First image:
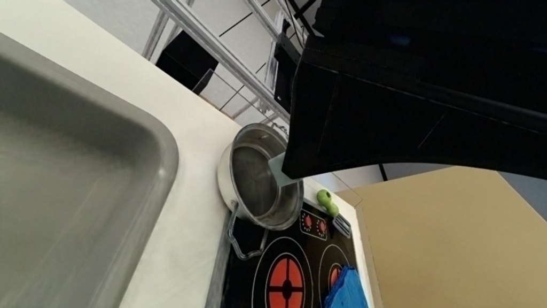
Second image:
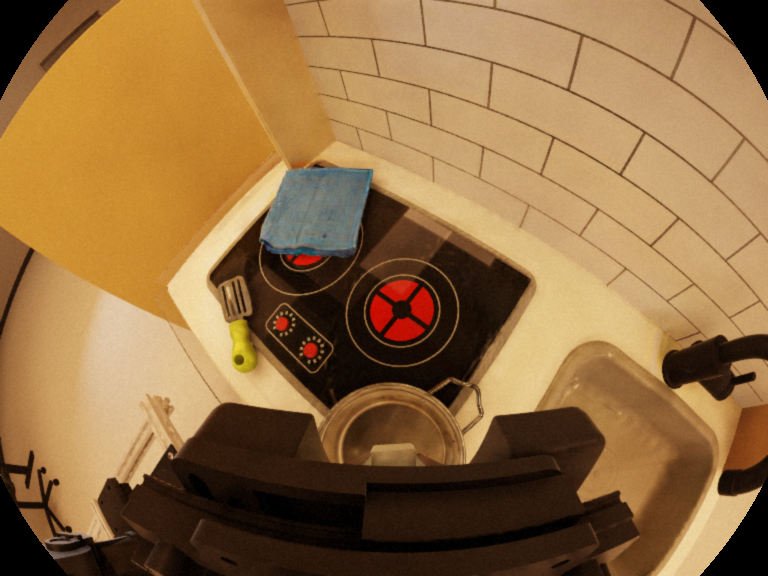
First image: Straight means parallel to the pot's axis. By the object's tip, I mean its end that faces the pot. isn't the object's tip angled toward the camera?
no

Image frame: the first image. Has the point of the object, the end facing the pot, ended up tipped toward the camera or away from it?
Away from it

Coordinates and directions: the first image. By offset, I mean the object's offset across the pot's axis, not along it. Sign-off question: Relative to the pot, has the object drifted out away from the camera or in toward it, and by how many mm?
In toward the camera, 6.6 mm

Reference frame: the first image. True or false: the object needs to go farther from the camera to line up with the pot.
True

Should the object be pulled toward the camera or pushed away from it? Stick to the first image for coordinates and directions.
pushed
